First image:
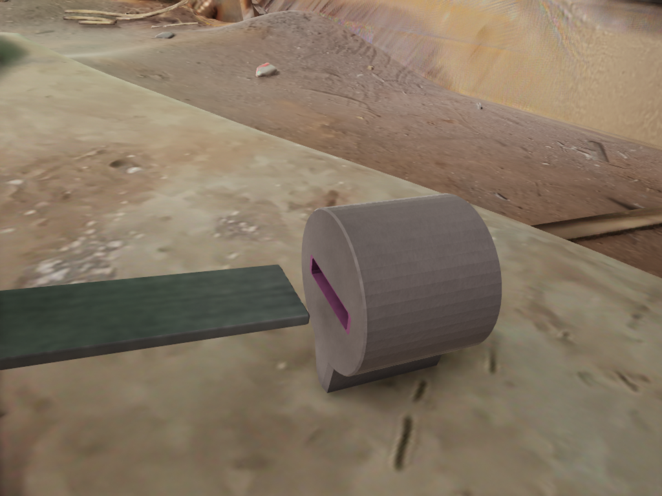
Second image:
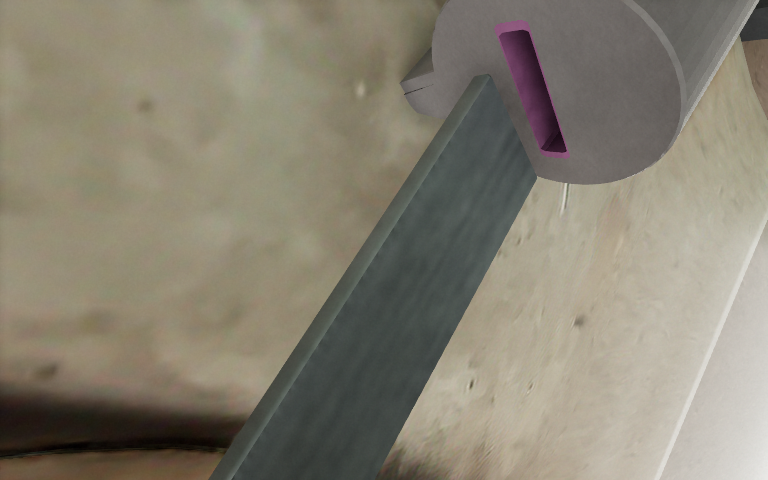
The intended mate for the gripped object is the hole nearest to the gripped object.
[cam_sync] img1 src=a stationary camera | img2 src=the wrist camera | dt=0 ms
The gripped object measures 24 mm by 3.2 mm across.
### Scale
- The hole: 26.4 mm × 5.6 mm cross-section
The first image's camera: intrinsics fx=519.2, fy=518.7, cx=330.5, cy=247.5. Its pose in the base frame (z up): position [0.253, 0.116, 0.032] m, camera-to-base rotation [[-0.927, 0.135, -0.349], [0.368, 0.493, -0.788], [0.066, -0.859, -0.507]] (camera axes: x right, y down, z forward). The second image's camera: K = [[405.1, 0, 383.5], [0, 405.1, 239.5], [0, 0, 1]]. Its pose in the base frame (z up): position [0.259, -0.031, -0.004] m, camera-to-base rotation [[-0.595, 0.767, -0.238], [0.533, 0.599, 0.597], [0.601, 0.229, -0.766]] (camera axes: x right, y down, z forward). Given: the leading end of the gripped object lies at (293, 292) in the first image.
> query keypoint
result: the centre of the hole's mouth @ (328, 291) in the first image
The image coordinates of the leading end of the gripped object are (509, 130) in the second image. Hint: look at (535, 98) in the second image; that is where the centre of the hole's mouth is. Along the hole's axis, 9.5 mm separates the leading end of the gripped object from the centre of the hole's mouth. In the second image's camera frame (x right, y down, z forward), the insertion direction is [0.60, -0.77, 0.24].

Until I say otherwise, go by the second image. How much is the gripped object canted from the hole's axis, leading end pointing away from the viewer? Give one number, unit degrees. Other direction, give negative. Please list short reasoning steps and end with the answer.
Leading end at (509, 130)
50 mm back along its center line: (349, 400)
If it were straight, that would be at (324, 379)
The difference has a component of 1.7 px toward the viewer
At about 0.87 px/mm, that's 1.7 / 0.87 = 2.0 mm
Its rear end leans asin(2.0 / 50) = 2° that way, so its leading end points away from the viewer
Answer: 2

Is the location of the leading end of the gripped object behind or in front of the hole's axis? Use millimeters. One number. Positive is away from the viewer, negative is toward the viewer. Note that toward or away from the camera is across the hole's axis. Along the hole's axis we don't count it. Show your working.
The second image: leading end at (509, 130), hole at (535, 98)
The first image: leading end at (293, 292), hole at (328, 291)
Let g be the gap along the axis, d the offset away from the second image's camera, and s the offset to the right in the second image
s ≈ -0.3 mm
In the second image it looks 6.2 mm out along the axis: 0.76 g + 0.65 d = 6.2
In the first image it looks -1.5 mm across the axis (down is positive): 1.0 d - 0.1 s = -1.5
Solving: g = 9.5 mm, d = -1.5 mm
Answer: -1.5

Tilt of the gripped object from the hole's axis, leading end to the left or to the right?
Left

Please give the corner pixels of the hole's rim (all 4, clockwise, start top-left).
(497, 33), (527, 28), (567, 153), (541, 150)

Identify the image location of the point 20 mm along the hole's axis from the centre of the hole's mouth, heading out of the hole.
(475, 180)

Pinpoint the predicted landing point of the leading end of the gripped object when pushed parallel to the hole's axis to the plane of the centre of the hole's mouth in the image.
(537, 92)

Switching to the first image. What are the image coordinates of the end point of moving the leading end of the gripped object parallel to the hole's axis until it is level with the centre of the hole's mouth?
(326, 286)
